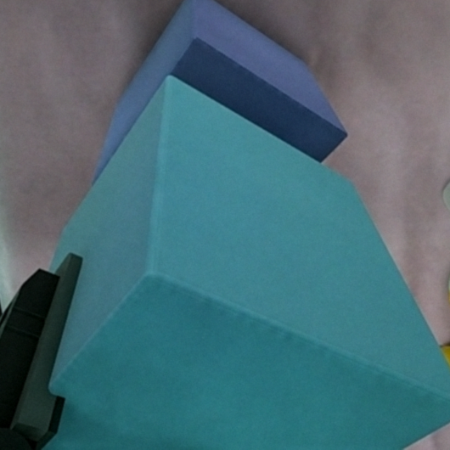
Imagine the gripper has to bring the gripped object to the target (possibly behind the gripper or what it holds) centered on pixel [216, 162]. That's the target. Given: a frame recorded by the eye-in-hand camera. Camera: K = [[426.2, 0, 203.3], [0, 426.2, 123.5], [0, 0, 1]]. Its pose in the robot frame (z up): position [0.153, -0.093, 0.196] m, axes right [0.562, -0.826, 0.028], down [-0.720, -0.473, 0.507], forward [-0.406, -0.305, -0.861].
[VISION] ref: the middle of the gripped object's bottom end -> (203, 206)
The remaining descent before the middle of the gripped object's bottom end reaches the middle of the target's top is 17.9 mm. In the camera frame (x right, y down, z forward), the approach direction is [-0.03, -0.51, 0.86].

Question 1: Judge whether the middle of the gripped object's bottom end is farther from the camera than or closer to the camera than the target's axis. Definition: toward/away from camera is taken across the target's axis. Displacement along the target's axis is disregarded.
Farther
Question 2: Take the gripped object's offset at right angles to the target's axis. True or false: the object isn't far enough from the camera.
False
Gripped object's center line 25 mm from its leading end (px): (206, 264)
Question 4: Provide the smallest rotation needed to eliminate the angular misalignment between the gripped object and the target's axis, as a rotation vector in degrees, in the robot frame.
[0, 0, 0]
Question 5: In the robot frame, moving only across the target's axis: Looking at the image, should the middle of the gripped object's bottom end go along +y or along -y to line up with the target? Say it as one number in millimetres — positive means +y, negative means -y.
-1.3
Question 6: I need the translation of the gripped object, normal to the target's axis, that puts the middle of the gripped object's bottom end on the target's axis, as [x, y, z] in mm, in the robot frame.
[7.2, -1.3, 0.0]
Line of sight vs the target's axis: 35.8°
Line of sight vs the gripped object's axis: 41.1°
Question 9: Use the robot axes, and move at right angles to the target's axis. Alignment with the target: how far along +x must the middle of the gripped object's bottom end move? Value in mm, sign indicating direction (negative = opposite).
7.2
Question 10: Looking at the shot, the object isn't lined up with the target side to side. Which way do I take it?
Right
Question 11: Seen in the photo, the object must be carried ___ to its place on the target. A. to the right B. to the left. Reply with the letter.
A
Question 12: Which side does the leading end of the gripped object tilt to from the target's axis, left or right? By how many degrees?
0.2° left
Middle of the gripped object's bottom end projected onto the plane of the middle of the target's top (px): (202, 173)
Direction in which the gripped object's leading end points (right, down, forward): [-0.03, -0.50, 0.86]
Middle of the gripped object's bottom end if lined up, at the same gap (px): (219, 193)
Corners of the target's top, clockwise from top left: (194, 34), (351, 135), (232, 255), (89, 187)
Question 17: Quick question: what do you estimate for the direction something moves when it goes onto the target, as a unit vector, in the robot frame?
[0.00, 0.00, -1.00]
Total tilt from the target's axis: 0.4°
